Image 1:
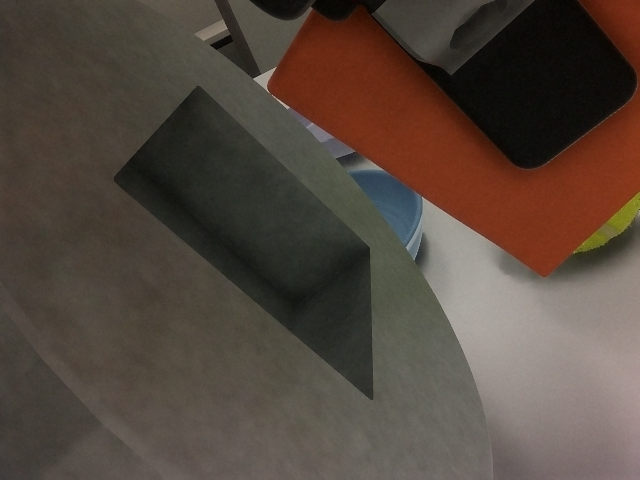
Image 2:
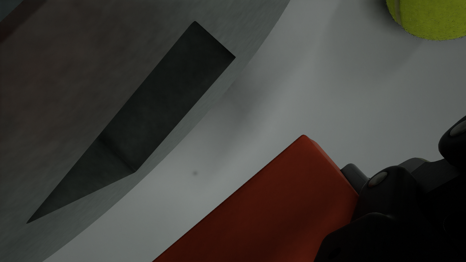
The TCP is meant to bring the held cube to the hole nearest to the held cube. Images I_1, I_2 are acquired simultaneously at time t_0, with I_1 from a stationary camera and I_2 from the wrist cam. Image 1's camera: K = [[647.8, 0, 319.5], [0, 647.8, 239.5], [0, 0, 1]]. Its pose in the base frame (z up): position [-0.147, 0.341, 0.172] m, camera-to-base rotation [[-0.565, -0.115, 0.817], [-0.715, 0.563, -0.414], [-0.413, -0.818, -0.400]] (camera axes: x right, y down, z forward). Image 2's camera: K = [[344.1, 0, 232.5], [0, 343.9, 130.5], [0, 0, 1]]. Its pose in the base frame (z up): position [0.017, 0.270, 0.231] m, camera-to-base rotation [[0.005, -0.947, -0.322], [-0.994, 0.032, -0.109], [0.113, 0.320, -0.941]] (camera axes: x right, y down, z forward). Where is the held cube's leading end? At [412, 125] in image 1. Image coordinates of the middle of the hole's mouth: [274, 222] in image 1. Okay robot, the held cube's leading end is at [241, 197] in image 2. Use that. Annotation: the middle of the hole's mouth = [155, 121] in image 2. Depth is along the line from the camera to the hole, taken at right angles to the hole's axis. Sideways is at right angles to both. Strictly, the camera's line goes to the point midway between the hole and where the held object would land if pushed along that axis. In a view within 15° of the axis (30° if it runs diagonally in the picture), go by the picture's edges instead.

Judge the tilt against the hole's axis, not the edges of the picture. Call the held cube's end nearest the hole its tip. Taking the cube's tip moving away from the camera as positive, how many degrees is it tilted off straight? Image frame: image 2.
10°
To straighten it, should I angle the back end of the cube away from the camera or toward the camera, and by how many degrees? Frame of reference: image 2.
Away from the camera, 10 degrees
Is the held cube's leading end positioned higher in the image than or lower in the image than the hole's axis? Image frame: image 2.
higher
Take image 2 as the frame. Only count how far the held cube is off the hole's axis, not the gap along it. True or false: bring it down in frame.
True
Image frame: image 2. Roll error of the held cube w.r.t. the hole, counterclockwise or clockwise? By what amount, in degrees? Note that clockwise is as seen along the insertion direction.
0°
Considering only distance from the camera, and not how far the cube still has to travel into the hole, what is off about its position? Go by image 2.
It is too far from the camera
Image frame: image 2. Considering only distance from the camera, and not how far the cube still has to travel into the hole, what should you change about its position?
Move it closer to the camera
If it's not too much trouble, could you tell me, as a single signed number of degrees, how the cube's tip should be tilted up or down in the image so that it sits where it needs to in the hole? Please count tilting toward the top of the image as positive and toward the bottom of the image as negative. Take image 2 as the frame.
-9°
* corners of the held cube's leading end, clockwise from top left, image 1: [313, 8], [506, 146], [545, 281], [261, 91]
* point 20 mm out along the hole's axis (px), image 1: [335, 166]
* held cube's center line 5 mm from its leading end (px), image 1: [426, 107]
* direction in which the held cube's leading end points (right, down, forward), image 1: [-0.54, 0.68, 0.50]
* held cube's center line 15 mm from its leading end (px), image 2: [269, 233]
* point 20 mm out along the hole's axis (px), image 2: [198, 162]
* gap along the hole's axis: 38.4 mm
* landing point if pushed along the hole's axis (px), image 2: [159, 120]
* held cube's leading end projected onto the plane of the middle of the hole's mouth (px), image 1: [288, 235]
